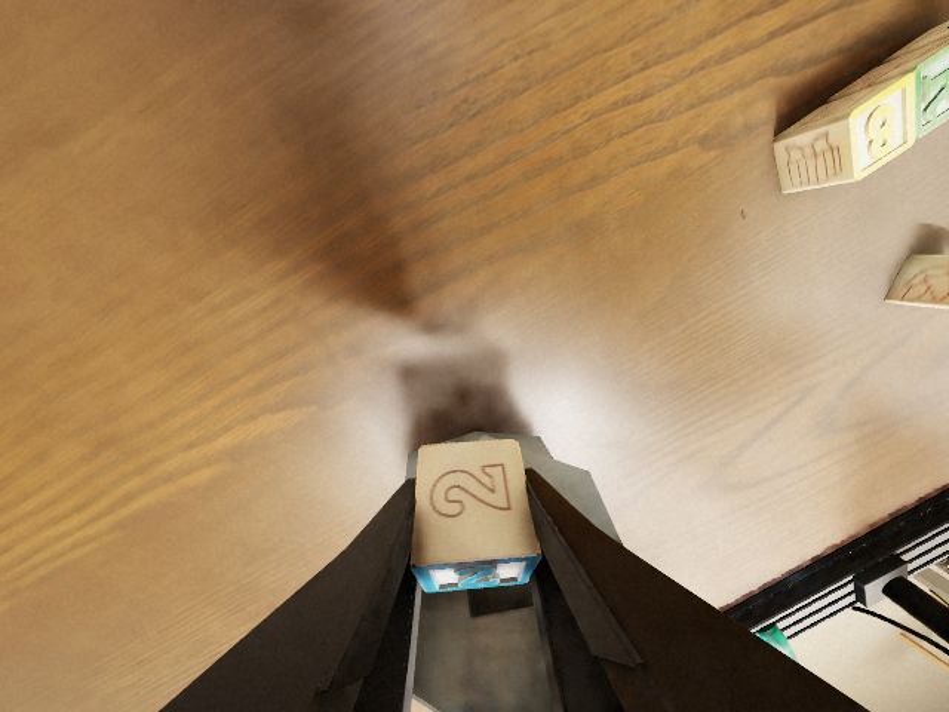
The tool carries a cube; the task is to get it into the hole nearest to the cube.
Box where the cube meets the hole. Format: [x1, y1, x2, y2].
[260, 390, 580, 710]
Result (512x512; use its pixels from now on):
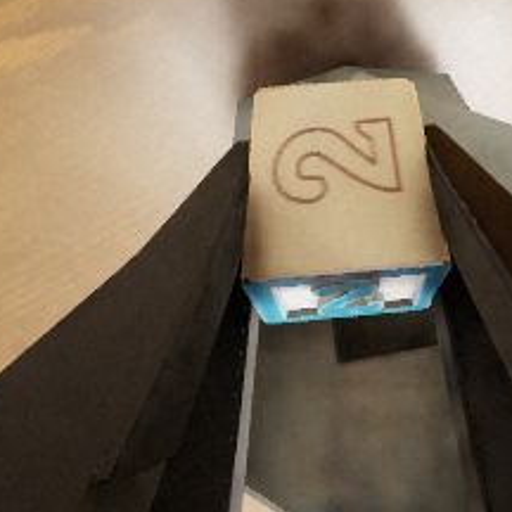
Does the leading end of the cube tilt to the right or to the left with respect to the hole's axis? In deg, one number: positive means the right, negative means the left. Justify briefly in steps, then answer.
Leading end at (341, 225)
20 mm back along its center line: (340, 187)
If it were straight, that would be at (342, 186)
The difference has a component of 1.5 px to the left
At about 5.71 px/mm, that's 1.5 / 5.71 = 0.3 mm
Its tail end leans asin(0.3 / 20) = 1° that way, so its leading end points to the right
Answer: 1
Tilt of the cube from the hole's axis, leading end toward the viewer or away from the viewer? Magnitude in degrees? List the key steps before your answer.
Leading end at (341, 225)
20 mm back along its center line: (340, 187)
If it were straight, that would be at (342, 186)
The difference has a component of 1.2 px toward the viewer
At about 5.98 px/mm, that's 1.2 / 5.98 = 0.2 mm
Its tail end leans asin(0.2 / 20) = 1° that way, so its leading end points away from the viewer
Answer: 1 deg away
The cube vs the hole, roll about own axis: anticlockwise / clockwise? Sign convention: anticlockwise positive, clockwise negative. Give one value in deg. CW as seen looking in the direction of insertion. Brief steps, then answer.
Across its leading end, its midline runs from (268, 231) to (413, 219)
Matched to the hole, that would run from (268, 237) to (411, 213)
So it's rolled about 4° clockwise
Answer: -4
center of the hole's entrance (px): (397, 258)
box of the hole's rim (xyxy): [319, 176, 490, 364]
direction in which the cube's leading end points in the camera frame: [0.00, 0.74, 0.68]
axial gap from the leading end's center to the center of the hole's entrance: 14.4 mm
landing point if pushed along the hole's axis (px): (341, 247)
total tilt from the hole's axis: 1 deg
